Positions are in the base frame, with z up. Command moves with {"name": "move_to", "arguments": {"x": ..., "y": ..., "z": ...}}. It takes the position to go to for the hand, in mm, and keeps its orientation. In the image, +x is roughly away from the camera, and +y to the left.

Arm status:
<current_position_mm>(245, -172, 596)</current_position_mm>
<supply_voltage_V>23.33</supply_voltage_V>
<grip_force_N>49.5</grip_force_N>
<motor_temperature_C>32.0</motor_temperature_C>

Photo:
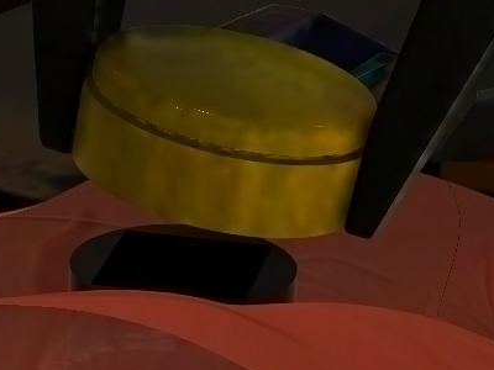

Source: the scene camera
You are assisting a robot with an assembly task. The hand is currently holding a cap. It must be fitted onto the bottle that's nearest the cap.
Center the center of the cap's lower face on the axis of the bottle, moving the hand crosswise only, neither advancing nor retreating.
{"name": "move_to", "arguments": {"x": 246, "y": -168, "z": 596}}
